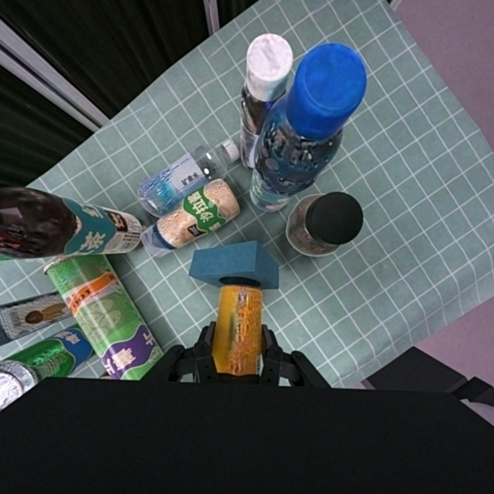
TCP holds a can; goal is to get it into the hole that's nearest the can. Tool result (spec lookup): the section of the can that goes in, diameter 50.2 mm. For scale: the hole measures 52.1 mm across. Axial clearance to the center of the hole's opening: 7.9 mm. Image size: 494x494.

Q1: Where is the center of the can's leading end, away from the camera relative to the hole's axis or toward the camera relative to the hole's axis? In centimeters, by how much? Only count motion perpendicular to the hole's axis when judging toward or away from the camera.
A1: Hard to tell from this view: probably between 0.40 cm toward and 1.70 cm away. A closer look or another angle would help.
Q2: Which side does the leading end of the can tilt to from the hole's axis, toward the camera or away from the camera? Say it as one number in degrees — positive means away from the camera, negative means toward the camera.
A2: -1
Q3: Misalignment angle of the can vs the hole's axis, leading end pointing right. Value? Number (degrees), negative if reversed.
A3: -1
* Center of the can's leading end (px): [241, 289]
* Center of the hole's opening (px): [239, 282]
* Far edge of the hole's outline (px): [239, 287]
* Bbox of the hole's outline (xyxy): [218, 276, 261, 287]
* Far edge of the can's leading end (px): [241, 293]
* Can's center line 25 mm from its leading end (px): [239, 311]
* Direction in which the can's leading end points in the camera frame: [0.07, -0.90, 0.43]
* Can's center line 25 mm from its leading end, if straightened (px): [239, 311]
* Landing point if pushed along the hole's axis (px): [242, 282]
